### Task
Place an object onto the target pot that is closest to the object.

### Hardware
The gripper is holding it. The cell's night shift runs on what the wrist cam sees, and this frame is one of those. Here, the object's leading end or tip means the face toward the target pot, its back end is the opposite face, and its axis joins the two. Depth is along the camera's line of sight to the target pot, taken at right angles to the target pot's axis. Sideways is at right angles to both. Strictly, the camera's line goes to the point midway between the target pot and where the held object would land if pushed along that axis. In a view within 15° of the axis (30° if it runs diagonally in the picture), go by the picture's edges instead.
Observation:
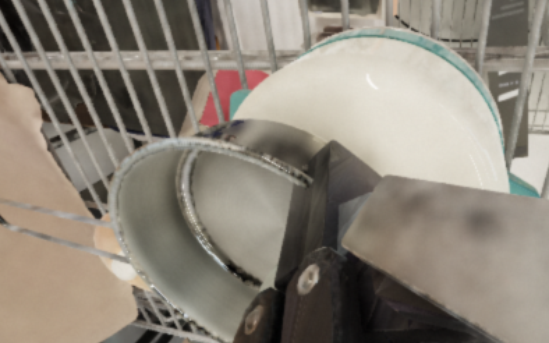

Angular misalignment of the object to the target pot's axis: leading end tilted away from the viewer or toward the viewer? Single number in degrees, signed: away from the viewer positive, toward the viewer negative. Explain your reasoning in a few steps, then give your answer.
Leading end at (285, 224)
20 mm back along its center line: (259, 262)
If it were straight, that would be at (260, 260)
The difference has a component of 2.0 px away from the viewer
At about 1.89 px/mm, that's 2.0 / 1.89 = 1.1 mm
Its back end leans asin(1.1 / 20) = 3° that way, so its leading end points toward the viewer
Answer: -3

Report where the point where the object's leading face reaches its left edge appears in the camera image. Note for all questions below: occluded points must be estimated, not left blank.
(185, 167)

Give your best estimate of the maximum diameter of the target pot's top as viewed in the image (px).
276 px

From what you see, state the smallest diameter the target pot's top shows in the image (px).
217 px

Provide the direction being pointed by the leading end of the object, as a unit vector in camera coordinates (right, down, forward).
[0.30, -0.56, 0.78]

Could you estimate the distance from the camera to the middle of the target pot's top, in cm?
14.0 cm

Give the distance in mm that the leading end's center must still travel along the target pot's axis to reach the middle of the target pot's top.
14.0 mm

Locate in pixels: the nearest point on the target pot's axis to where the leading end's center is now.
(338, 239)

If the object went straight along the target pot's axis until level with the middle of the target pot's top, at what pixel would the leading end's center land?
(299, 203)
